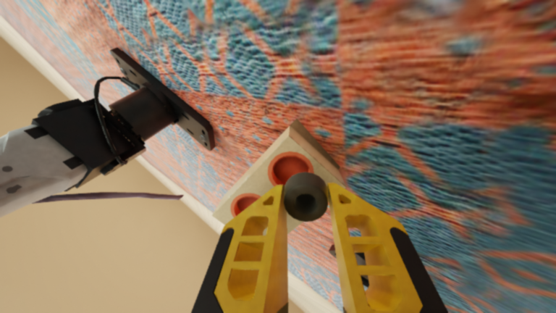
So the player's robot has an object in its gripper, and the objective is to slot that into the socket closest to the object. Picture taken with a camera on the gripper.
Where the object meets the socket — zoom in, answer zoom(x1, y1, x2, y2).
zoom(260, 100, 380, 220)
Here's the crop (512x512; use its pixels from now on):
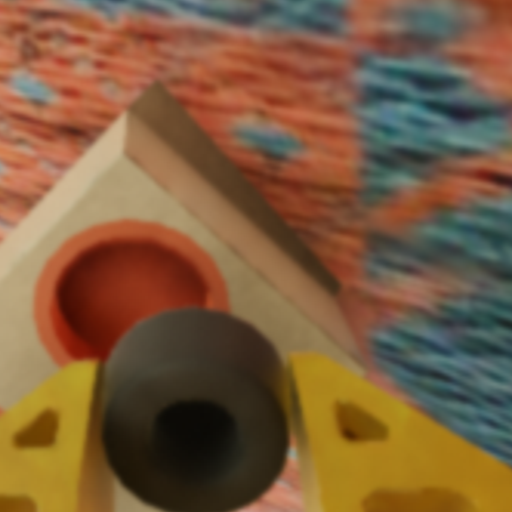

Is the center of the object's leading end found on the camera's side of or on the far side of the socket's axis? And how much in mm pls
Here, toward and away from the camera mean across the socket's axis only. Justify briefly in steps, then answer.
Leading end at (194, 387), socket at (130, 311)
Gap along the axis ≈ 23.9 mm
Pushed straight in, it lands at (186, 310)
Its miss has a component of 0.3 px towards the camera
Scale that way ≈ 5.42 px/mm
Offset = 0.3 / 5.42 = 0.1 mm
Answer: Camera's side, 0.1 mm
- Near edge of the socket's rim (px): (127, 235)
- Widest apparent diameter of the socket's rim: 161 px
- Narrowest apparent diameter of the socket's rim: 144 px
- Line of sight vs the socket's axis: 27°
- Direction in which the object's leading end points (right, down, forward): [0.13, -0.34, 0.93]
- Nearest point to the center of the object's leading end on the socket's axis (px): (127, 388)
